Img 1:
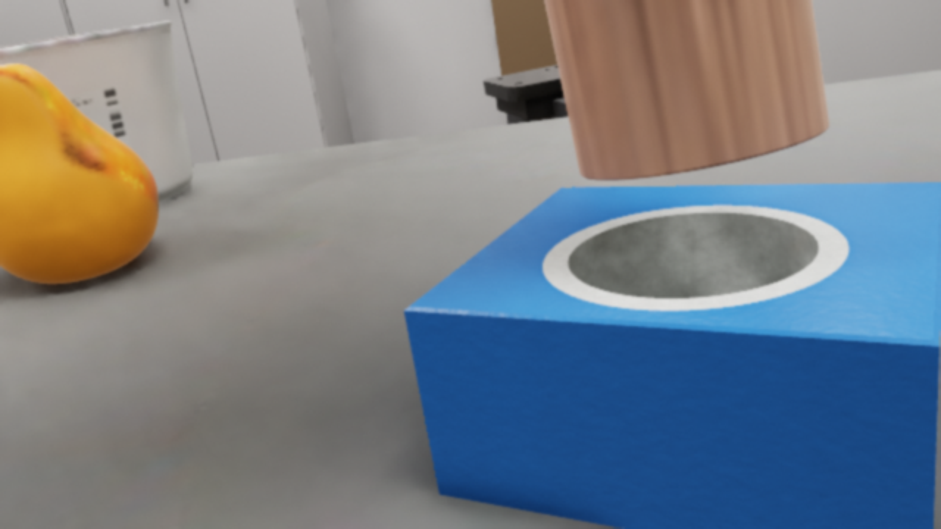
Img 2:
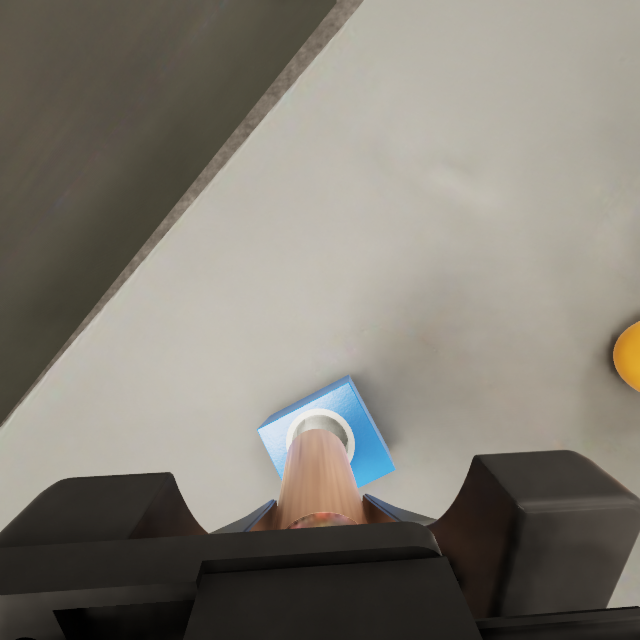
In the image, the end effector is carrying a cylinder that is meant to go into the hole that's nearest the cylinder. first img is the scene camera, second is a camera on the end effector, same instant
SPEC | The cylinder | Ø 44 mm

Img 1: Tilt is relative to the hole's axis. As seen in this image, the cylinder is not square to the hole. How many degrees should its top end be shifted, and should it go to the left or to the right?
6 degrees, to the right

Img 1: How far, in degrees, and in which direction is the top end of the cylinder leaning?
6° to the left

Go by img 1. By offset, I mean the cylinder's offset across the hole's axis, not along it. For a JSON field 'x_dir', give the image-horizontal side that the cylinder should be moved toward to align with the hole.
left

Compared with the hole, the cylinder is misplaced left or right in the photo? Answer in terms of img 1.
Right

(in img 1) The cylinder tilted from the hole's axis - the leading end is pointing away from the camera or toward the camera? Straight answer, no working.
Toward

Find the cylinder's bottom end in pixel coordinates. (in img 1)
(699, 149)

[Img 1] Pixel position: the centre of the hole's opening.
(688, 250)

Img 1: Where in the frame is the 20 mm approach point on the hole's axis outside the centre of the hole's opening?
(681, 146)

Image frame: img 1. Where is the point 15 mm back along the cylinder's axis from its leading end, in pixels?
(685, 67)

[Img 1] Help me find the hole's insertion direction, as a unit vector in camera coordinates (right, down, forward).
[0.15, 0.93, 0.33]

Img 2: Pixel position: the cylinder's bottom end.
(316, 459)

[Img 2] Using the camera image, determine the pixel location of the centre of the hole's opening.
(319, 443)

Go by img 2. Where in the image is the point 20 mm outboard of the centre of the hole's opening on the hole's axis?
(317, 454)

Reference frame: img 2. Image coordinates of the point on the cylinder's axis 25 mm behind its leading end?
(317, 476)

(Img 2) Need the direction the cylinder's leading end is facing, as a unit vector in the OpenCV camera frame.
[-0.04, 0.05, 1.00]

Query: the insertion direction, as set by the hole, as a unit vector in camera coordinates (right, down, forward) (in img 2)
[0.10, 0.05, 0.99]

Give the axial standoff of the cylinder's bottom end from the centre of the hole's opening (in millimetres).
18.3

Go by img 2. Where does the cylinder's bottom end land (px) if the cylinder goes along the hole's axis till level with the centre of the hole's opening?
(319, 448)

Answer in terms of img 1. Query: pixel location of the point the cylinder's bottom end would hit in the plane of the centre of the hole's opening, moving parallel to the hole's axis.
(705, 244)
